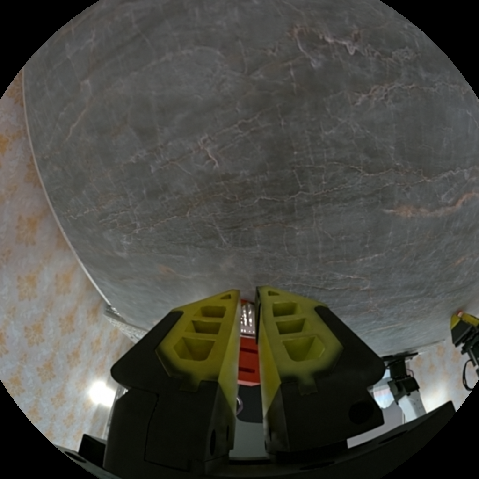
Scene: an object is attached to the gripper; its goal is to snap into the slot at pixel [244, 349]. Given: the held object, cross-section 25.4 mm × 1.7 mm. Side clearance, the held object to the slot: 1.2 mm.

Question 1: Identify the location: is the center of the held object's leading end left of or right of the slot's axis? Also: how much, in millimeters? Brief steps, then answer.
Leading end at [249, 336], slot at [244, 349]
Gap along the axis ≈ 57.5 mm
Pushed straight in, it lands at [235, 353]
Its miss has a component of 9.6 px left
Scale that way ≈ 0.99 px/mm
Offset = 9.6 / 0.99 = 9.7 mm
=> Left, 9.7 mm
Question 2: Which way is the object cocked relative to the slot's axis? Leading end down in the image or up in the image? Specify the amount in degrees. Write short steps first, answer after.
Leading end at [249, 336]
50 mm back along its center line: [248, 303]
If it were straight, that would be at [274, 307]
The difference has a component of 3.5 px up in the image
At about 1.71 px/mm, that's 3.5 / 1.71 = 2.0 mm
Its tail end leans asin(2.0 / 50) = 2° that way, so its leading end points down in the image
=> Down, 2 deg
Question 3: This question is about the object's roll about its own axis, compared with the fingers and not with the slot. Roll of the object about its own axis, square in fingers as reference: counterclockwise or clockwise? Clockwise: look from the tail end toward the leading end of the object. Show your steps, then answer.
Across its leading end, its midline runs from [236, 334] to [263, 338]
Square in the fingers, that would run from [236, 337] to [263, 336]
So it's rolled about 10° clockwise
=> Clockwise
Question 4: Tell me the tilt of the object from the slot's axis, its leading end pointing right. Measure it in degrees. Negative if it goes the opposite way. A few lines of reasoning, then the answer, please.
Leading end at [249, 336]
50 mm back along its center line: [248, 303]
If it were straight, that would be at [274, 307]
The difference has a component of 24.9 px left
At about 1.86 px/mm, that's 24.9 / 1.86 = 13.4 mm
Its tail end leans asin(13.4 / 50) = 16° that way, so its leading end points right
=> +16
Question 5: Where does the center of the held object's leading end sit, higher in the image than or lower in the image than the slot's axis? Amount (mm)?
Lower, 4.3 mm
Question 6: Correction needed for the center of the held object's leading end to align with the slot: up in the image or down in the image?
Up
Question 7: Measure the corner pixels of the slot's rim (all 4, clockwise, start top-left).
[231, 345], [258, 350], [257, 354], [230, 348]
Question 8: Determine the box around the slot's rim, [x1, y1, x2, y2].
[230, 345, 258, 354]
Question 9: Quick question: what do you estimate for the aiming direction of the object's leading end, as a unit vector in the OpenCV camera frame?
[0.06, 0.76, 0.65]
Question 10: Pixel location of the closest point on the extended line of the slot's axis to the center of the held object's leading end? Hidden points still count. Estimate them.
[262, 331]
